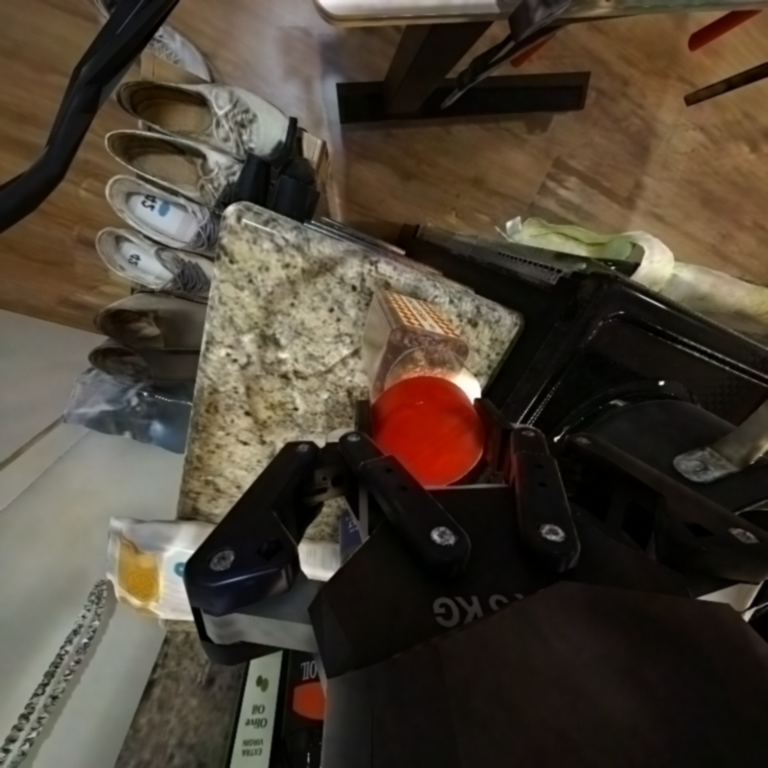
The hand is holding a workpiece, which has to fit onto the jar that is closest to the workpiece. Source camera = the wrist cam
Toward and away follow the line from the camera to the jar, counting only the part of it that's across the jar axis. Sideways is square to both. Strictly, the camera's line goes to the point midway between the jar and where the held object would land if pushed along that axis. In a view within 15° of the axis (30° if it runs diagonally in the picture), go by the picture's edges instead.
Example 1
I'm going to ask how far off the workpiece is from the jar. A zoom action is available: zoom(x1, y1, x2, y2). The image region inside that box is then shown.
zoom(300, 230, 560, 490)
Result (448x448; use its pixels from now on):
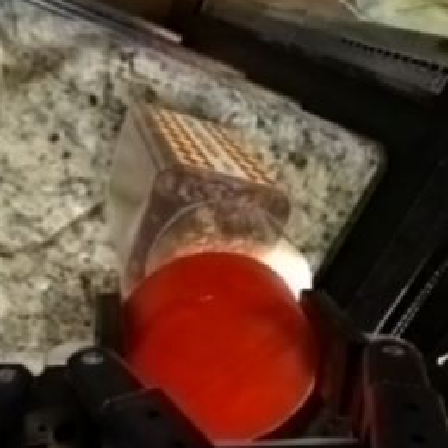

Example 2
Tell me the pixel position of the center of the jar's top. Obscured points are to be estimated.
[235, 300]

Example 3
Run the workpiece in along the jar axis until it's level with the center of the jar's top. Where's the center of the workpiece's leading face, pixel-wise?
[201, 318]

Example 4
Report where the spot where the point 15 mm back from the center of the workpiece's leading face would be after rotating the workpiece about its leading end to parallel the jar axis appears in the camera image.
[219, 363]

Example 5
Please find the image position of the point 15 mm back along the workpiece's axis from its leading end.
[216, 363]

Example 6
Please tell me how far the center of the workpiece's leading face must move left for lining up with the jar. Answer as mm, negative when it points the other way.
-12.1

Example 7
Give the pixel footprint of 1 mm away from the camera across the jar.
2.5

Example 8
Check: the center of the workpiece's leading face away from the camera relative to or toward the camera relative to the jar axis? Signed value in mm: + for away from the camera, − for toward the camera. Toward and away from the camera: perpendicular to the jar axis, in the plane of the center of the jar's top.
0.8

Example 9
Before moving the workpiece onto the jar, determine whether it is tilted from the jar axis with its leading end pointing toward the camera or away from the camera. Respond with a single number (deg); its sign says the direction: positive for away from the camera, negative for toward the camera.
2

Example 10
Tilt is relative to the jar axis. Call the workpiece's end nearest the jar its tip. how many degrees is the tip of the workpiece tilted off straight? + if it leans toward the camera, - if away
-2°

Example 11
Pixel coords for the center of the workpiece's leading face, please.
[207, 332]

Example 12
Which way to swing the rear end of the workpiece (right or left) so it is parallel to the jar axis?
right

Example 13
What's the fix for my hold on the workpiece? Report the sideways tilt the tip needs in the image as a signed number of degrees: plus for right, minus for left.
-3°

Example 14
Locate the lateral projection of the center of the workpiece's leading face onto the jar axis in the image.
[242, 314]
